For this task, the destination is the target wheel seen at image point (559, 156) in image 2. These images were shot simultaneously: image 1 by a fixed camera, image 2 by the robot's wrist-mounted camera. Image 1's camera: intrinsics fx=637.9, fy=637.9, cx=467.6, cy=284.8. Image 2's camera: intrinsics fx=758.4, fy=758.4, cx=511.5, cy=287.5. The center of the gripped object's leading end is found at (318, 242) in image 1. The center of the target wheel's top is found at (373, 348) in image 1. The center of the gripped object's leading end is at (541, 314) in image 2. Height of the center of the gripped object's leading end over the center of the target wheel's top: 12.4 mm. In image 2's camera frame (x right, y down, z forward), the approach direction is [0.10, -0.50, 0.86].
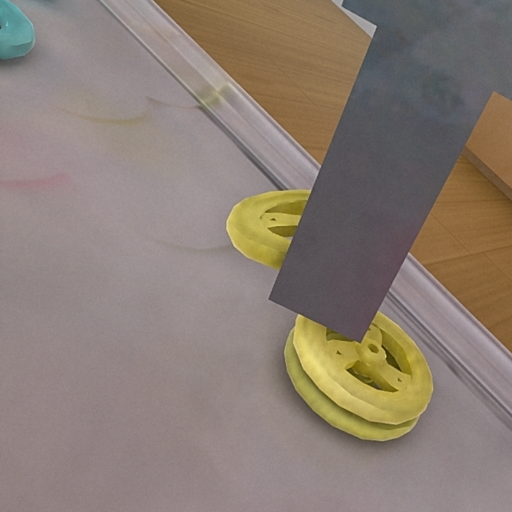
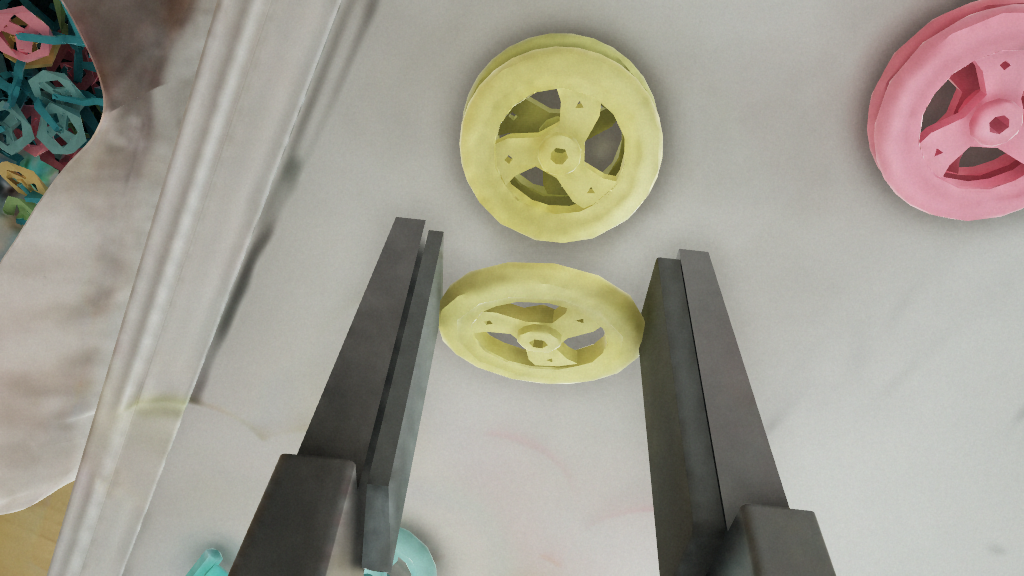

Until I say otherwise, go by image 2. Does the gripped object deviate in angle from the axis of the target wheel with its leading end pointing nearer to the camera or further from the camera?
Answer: Nearer

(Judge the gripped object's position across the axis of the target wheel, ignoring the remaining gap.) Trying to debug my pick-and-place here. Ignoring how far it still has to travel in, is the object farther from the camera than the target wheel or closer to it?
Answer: Farther

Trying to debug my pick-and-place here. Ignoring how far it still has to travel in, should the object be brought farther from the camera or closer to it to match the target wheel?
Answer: Closer
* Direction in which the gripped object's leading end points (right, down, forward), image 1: [-0.18, 0.88, 0.45]
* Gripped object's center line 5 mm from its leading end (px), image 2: (538, 343)
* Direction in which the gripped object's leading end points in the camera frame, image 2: [0.12, -0.84, 0.53]
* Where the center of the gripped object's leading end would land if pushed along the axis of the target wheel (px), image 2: (546, 273)
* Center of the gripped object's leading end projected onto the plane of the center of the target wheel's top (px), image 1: (283, 290)

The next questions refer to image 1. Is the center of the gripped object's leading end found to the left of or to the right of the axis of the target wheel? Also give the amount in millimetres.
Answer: Left, 20.0 mm
